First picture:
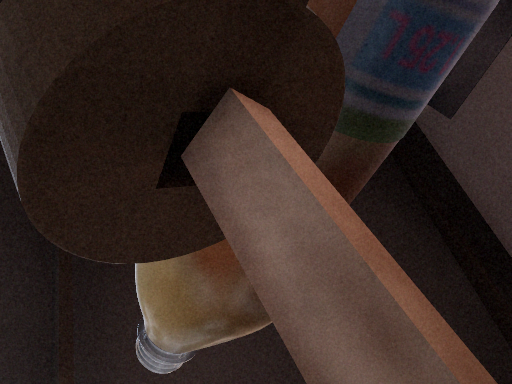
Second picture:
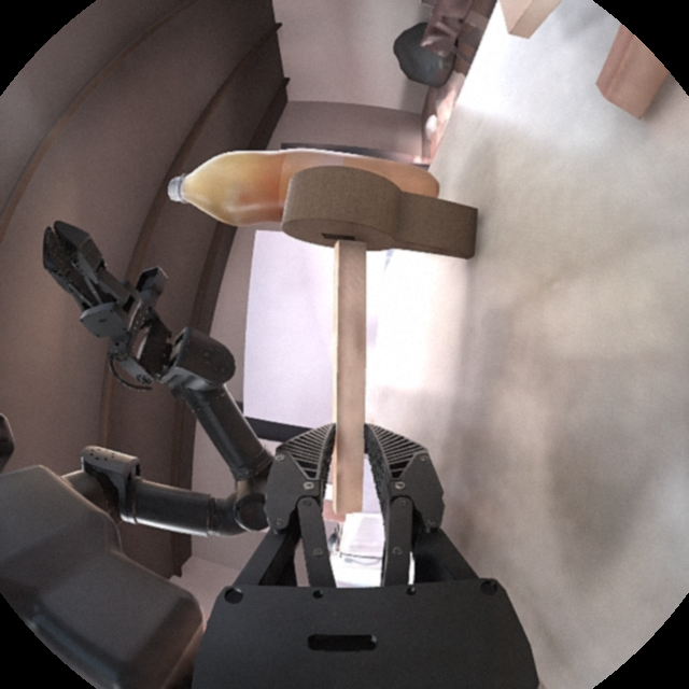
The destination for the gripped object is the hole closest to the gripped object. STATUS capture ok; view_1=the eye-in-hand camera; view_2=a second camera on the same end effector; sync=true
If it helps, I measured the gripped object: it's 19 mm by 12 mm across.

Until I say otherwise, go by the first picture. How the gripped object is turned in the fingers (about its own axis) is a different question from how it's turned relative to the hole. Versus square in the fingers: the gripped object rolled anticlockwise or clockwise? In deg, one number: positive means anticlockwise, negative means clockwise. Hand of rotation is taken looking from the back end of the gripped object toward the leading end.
-15
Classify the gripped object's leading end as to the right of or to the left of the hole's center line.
right
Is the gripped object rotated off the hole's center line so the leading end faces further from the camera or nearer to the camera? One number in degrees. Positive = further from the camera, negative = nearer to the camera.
11
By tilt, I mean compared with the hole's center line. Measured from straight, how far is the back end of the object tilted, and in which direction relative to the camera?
11°, toward the camera
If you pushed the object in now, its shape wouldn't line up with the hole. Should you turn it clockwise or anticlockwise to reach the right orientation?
Turn it anticlockwise.
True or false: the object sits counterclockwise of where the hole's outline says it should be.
False.
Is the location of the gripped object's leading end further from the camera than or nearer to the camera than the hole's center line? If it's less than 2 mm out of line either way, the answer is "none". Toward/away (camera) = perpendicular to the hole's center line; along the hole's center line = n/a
nearer
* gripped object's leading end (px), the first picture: (225, 132)
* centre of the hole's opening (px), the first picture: (198, 150)
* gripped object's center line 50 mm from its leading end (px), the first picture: (332, 288)
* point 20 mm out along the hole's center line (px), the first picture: (236, 212)
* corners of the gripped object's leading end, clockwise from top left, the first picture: (229, 87), (269, 109), (221, 173), (180, 156)
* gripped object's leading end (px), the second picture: (350, 243)
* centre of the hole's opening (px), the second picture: (339, 237)
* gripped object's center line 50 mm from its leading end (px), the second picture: (349, 315)
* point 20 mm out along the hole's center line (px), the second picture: (334, 265)
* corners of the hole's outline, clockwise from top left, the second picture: (320, 233), (354, 236), (356, 242), (325, 238)
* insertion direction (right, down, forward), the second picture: [0.14, -0.98, -0.13]
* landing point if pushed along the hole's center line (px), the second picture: (350, 239)
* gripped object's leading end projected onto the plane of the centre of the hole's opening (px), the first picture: (219, 124)
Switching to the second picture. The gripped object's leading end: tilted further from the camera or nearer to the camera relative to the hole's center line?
further
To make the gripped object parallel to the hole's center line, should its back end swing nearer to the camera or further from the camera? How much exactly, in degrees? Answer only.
further, 9 deg
